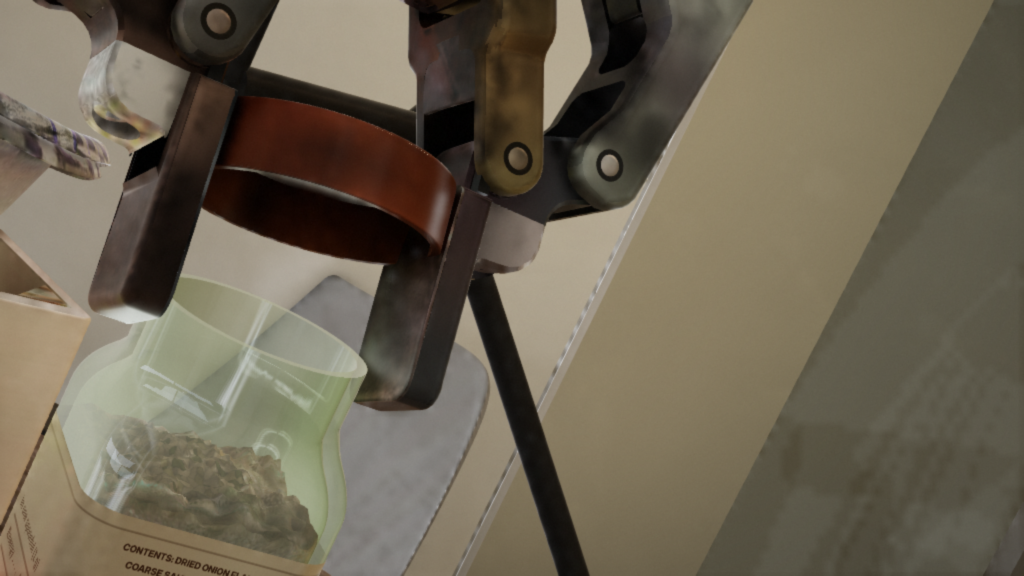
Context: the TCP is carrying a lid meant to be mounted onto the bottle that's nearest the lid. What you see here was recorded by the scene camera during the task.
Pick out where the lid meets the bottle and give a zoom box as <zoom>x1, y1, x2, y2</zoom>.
<zoom>20, 20, 540, 540</zoom>
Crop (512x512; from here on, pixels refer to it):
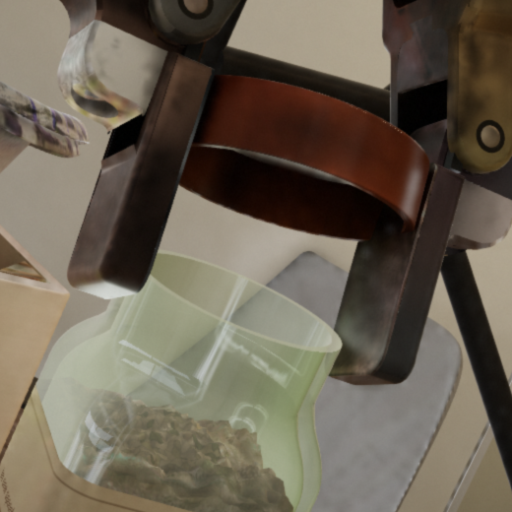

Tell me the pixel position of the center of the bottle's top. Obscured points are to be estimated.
(238, 299)

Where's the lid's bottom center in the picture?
(282, 195)

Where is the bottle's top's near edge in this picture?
(227, 324)

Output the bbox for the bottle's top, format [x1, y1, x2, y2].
[132, 248, 342, 352]

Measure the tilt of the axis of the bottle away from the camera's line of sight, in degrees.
77°

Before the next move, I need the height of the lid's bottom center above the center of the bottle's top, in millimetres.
19.2 mm

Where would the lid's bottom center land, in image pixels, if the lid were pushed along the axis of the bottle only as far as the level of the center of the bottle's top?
(236, 297)

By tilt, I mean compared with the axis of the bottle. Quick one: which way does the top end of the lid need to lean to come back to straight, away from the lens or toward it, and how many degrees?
Toward the lens, 23°

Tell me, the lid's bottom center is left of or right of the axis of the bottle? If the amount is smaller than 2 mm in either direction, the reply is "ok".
ok

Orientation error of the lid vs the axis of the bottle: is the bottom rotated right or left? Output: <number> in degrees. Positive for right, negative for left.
8

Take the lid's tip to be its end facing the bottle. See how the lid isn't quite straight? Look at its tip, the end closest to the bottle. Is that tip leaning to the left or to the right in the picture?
Right
